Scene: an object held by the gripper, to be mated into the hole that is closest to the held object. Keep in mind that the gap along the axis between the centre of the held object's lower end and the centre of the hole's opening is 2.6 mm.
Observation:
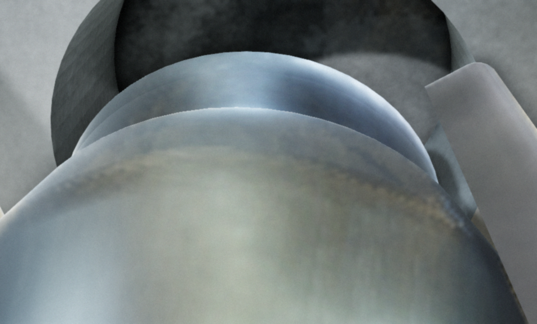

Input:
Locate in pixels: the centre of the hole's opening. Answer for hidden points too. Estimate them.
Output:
[264, 162]
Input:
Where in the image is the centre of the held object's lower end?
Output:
[250, 228]
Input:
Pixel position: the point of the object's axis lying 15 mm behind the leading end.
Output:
[243, 312]
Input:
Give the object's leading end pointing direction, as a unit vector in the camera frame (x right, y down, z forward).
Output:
[0.05, -0.49, 0.87]
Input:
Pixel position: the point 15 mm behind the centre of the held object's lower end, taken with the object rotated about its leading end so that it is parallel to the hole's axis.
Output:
[235, 312]
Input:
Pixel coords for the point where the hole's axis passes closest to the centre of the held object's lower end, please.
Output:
[262, 173]
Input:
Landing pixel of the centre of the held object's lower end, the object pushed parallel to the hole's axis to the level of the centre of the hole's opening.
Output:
[252, 216]
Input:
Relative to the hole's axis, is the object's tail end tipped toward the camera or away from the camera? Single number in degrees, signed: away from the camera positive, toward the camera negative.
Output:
-0.8
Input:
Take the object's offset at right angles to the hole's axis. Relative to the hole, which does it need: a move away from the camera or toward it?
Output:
toward
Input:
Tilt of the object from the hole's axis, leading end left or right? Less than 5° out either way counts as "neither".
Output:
neither
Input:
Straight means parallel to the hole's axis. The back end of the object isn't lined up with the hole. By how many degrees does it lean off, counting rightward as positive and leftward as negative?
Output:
+3.3°
